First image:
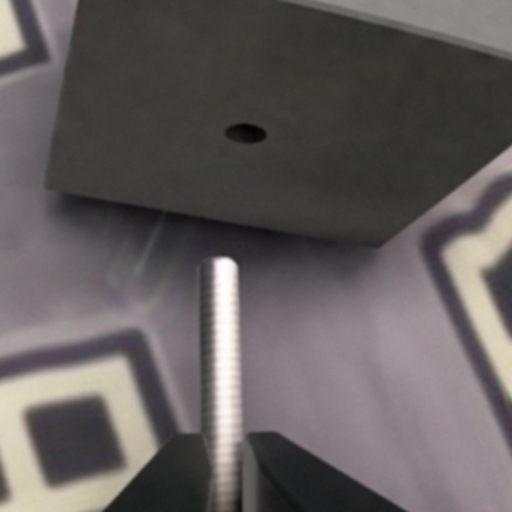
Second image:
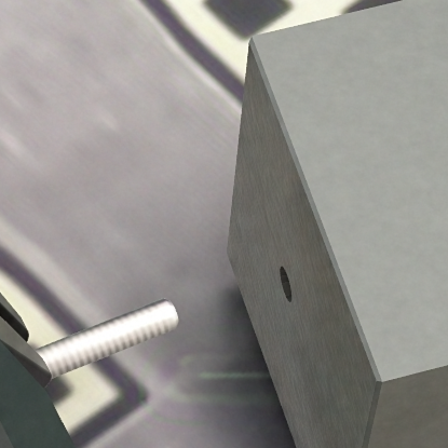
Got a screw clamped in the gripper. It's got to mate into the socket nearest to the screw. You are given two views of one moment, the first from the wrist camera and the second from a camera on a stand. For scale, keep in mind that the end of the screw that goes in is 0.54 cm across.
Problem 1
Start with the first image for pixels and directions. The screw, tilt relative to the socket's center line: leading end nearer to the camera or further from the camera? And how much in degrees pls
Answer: Nearer, 4°

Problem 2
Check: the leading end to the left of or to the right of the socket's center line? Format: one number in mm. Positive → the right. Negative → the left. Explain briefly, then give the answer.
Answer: Leading end at (217, 261), socket at (245, 134)
Gap along the axis ≈ 18.5 mm
Pushed straight in, it lands at (228, 141)
Its miss has a component of 16.7 px to the left
Scale that way ≈ 6.95 px/mm
Offset = 16.7 / 6.95 = 2.4 mm
=> -2.4

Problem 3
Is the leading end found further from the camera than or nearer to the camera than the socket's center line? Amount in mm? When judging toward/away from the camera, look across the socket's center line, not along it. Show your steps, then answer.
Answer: The first image: leading end at (217, 261), socket at (245, 134)
The second image: leading end at (173, 311), socket at (285, 284)
Let g be the gap along the axis, d the offset away from the first image's camera, and s the offset to the right in the first image
s ≈ -2.4 mm
In the first image it looks 17.6 mm out along the axis: 0.89 g + 0.46 d = 17.6
In the second image it looks -0.1 mm across the axis (down is positive): 0.65 d + 0.76 s = -0.1
Solving: g = 18.4 mm, d = 2.7 mm
=> Further, 2.7 mm

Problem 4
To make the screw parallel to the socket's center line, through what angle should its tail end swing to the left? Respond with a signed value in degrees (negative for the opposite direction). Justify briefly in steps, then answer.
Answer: Leading end at (217, 261)
30 mm back along its center line: (222, 482)
If it were straight, that would be at (194, 480)
The difference has a component of 28.0 px to the right
At about 7.72 px/mm, that's 28.0 / 7.72 = 3.6 mm
Its tail end leans asin(3.6 / 30) = 7° that way, so its leading end points to the left
=> 7

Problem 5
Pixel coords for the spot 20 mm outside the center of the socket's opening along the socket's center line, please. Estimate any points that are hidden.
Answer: (234, 266)

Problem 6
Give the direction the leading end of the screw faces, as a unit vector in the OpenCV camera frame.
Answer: [0.00, -0.95, 0.30]

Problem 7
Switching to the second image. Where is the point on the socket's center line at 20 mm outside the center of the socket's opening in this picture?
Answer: (168, 313)

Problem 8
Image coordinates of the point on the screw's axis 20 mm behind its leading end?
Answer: (61, 356)

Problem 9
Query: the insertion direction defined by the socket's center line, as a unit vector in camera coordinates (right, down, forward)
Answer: [0.96, -0.24, 0.14]

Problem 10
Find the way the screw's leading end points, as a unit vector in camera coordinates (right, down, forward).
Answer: [0.91, -0.37, 0.17]

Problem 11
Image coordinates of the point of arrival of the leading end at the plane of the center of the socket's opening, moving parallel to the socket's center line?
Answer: (281, 284)
